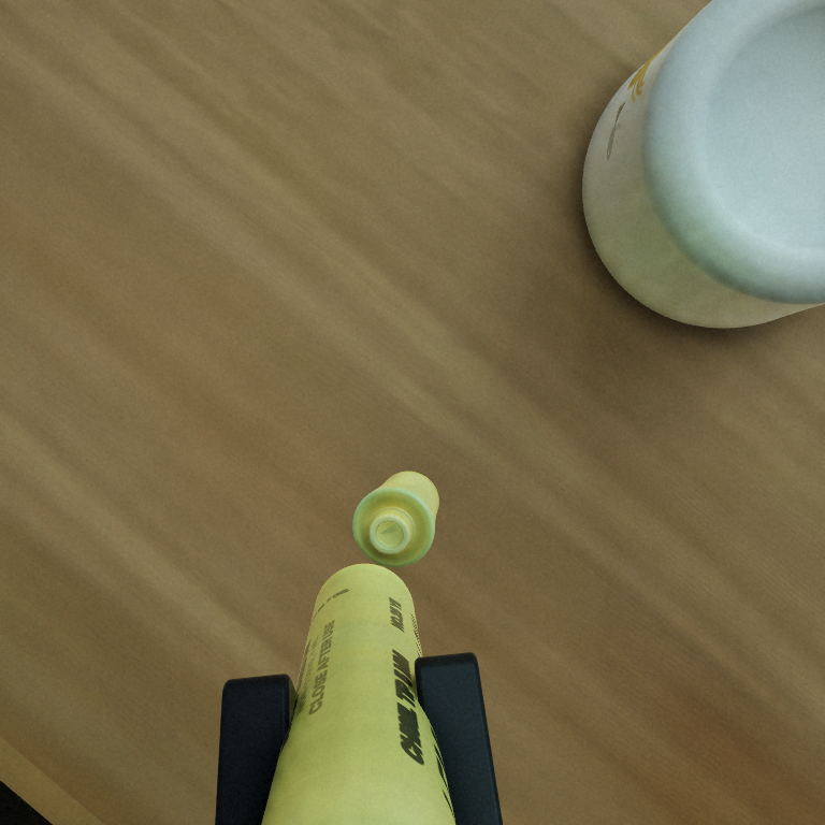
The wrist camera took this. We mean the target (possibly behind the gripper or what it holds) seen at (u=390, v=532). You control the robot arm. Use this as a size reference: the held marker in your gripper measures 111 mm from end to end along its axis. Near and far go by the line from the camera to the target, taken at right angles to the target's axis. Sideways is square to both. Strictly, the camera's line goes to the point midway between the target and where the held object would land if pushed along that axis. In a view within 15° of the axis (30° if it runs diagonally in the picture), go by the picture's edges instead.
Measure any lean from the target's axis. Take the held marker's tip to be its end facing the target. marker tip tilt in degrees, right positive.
-6
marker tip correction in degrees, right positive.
6
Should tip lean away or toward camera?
toward
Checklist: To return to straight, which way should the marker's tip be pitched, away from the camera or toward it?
The tip should be pitched 13° toward the camera.
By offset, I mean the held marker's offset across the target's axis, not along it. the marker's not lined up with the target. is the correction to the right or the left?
to the left
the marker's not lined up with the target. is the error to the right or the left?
to the right
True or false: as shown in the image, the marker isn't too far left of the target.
True
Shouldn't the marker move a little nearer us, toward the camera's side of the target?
Yes
